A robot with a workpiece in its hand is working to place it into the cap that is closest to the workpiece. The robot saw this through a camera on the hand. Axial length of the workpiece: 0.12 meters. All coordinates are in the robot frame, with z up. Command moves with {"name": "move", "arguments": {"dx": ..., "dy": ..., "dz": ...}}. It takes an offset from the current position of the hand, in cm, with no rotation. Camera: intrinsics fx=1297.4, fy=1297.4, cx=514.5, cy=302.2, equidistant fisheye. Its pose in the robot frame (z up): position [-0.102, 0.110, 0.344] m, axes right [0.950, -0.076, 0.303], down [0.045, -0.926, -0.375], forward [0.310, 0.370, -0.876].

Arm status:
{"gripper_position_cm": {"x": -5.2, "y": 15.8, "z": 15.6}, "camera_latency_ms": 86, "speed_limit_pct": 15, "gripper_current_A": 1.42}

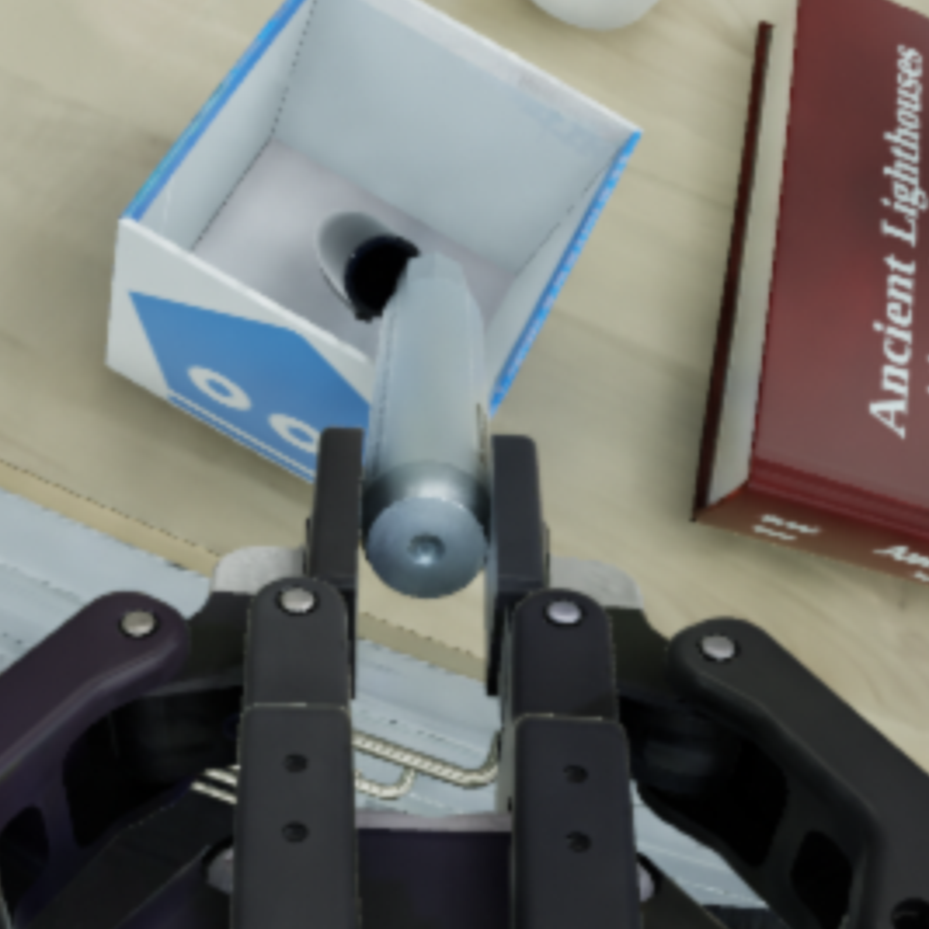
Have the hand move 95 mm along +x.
{"name": "move", "arguments": {"dx": 9.5, "dy": 0.0, "dz": 0.0}}
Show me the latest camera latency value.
86 ms
